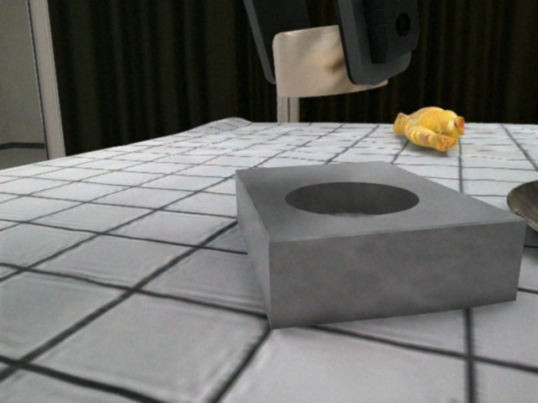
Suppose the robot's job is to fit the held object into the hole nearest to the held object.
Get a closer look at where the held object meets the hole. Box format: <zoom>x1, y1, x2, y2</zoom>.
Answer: <zoom>160, 0, 440, 280</zoom>
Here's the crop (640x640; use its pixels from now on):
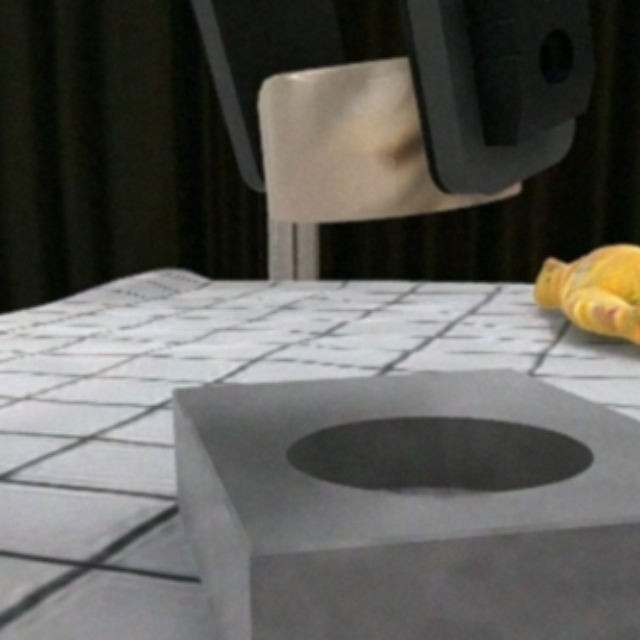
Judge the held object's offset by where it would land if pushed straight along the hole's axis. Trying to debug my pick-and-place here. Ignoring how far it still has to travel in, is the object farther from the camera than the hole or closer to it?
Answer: Farther
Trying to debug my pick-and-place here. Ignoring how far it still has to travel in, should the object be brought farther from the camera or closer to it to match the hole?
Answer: Closer
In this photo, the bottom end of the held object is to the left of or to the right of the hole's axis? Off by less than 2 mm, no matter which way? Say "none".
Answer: Left
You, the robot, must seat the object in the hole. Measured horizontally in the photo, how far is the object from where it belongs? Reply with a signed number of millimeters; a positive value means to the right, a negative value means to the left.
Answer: -7 mm
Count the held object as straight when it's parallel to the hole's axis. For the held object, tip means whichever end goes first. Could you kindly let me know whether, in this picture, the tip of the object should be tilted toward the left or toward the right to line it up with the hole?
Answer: The tip should be tilted toward the left.
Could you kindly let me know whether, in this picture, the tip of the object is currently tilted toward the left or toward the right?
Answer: The tip is tilted toward the right.
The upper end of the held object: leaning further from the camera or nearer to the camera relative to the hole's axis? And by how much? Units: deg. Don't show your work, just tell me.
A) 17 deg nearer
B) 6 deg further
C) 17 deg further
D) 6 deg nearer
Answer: D
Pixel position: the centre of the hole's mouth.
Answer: (435,450)
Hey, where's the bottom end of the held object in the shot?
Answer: (392,201)
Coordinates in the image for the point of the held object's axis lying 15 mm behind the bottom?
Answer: (386,98)
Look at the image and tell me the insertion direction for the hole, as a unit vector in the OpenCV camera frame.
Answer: [0.03, 0.96, 0.27]
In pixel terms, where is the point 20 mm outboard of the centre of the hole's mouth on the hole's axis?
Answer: (439,309)
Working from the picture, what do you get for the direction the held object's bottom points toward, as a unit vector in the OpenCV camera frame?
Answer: [0.12, 0.93, 0.35]
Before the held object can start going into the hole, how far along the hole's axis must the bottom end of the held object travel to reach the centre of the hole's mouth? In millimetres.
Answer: 34 mm
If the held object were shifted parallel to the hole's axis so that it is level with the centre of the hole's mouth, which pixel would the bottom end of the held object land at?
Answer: (390,415)
